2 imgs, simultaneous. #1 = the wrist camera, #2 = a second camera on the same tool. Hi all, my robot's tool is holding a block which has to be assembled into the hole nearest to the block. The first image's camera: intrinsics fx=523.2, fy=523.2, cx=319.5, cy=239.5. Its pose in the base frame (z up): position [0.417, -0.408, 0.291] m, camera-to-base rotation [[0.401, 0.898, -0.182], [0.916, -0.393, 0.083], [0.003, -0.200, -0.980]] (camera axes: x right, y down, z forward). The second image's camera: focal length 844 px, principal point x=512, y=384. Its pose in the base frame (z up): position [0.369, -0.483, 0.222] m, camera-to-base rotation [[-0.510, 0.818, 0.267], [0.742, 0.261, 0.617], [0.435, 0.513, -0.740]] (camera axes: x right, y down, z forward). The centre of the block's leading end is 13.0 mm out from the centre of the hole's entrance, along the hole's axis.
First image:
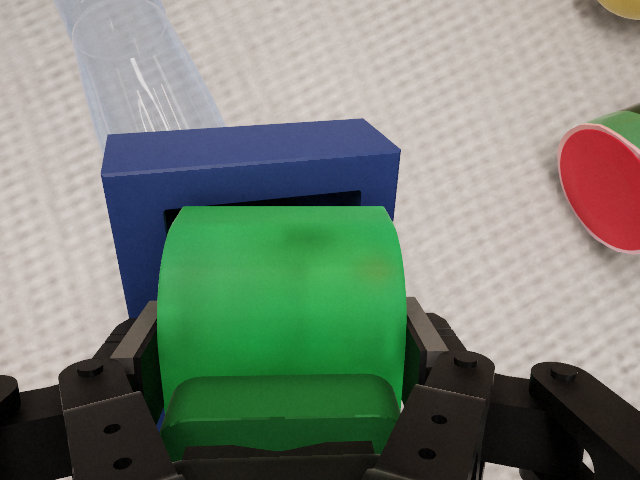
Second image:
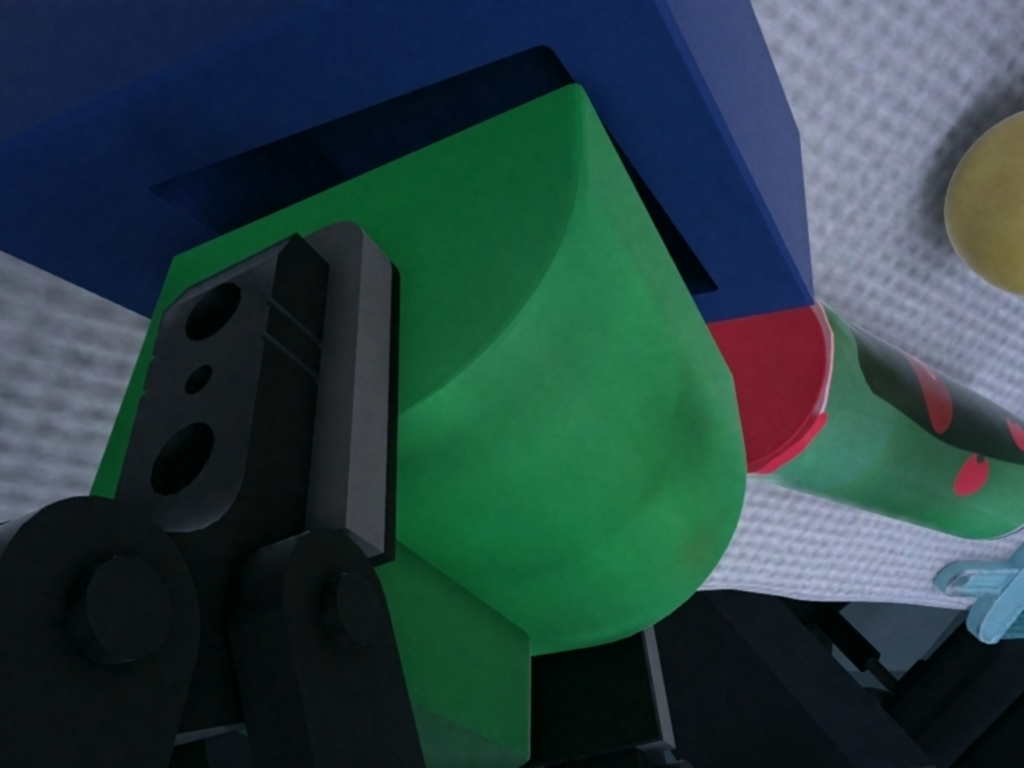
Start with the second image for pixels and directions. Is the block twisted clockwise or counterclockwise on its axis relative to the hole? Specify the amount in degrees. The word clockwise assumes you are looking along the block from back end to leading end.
Clockwise, 1°
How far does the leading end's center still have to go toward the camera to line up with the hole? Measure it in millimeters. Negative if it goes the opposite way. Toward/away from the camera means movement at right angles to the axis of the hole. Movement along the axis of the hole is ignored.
1
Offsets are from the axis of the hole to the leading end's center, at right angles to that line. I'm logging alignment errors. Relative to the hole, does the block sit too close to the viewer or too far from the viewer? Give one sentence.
It sits too far from the viewer.
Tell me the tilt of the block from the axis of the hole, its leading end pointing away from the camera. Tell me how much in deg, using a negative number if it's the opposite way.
16
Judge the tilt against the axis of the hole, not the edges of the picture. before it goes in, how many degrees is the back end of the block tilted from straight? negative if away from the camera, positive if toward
+16°
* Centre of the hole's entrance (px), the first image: x=269, y=282
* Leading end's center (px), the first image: x=285, y=297
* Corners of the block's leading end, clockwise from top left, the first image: x=181, y=206, x=385, y=206, x=374, y=375, x=195, y=379
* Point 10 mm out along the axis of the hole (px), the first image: x=275, y=299
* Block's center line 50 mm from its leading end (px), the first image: x=283, y=394
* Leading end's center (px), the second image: x=474, y=324
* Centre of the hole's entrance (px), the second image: x=456, y=243
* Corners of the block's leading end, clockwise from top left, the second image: x=169, y=258, x=579, y=79, x=734, y=379, x=413, y=465
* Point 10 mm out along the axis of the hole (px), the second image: x=452, y=302
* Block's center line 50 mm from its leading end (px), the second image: x=454, y=655
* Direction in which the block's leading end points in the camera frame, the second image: [0.02, -0.81, 0.59]
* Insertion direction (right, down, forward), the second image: [0.04, -0.94, 0.35]
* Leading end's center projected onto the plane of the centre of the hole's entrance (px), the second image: x=479, y=247
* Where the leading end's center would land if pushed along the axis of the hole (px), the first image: x=276, y=275
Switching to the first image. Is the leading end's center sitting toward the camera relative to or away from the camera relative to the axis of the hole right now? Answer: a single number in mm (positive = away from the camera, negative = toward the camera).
-2
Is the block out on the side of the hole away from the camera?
No
